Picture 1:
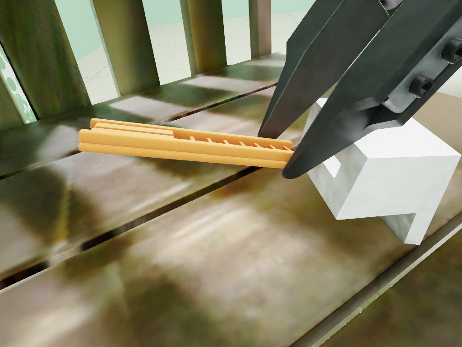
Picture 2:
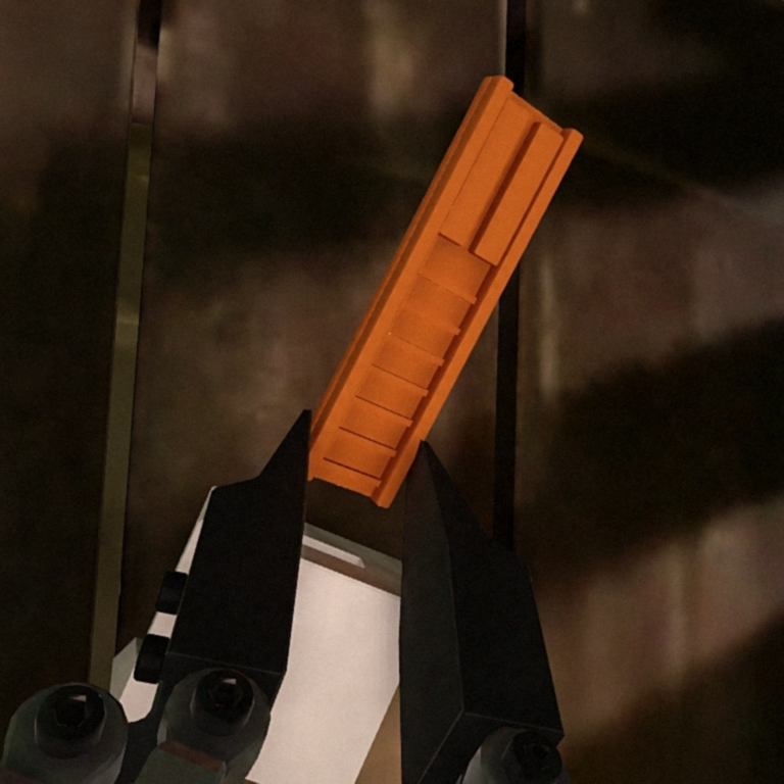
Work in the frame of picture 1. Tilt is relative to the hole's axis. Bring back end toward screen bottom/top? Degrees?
Toward screen bottom, 6.7°

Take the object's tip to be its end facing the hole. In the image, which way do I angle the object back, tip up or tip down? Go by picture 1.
Tip up

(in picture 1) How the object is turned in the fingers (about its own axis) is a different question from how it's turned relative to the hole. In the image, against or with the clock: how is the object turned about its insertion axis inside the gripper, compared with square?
against the clock

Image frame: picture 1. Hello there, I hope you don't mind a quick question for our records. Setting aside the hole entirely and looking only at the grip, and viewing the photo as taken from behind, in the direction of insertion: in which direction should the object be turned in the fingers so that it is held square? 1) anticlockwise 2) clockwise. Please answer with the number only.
2

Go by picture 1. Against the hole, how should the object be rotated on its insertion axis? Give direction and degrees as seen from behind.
Clockwise 19.2°

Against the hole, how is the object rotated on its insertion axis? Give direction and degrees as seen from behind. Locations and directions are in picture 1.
Anticlockwise 19.2°

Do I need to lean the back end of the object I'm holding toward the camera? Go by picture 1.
No.

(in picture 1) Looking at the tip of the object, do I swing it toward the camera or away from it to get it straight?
Toward
